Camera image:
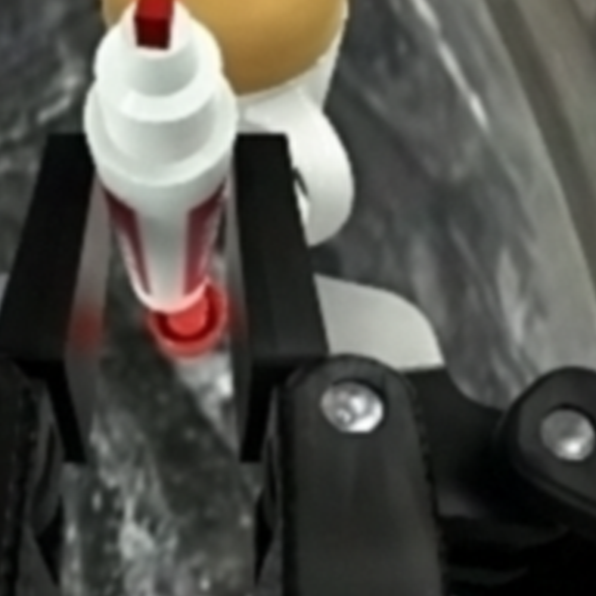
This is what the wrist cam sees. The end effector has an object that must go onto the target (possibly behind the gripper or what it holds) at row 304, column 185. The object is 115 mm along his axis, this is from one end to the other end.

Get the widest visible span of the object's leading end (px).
74
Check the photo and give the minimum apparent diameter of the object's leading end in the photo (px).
71
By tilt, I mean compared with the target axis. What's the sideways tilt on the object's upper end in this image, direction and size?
Right, 2°
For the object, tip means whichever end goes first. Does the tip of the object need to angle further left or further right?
Further right
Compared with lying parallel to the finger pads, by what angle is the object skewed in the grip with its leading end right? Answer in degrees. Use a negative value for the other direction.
0
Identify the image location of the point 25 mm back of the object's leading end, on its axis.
(168, 252)
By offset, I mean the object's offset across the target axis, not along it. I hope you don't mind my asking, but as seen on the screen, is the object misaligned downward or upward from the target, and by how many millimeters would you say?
Upward, 6 mm
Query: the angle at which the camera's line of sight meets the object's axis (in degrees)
11
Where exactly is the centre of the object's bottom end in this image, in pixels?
(169, 277)
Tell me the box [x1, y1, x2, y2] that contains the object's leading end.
[132, 241, 206, 312]
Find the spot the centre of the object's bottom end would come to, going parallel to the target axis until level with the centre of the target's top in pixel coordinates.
(169, 279)
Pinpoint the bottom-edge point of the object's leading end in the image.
(169, 312)
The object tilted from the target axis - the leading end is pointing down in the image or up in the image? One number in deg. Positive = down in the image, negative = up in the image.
-4
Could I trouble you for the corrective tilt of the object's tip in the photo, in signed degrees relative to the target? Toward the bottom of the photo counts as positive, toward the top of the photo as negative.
+4°
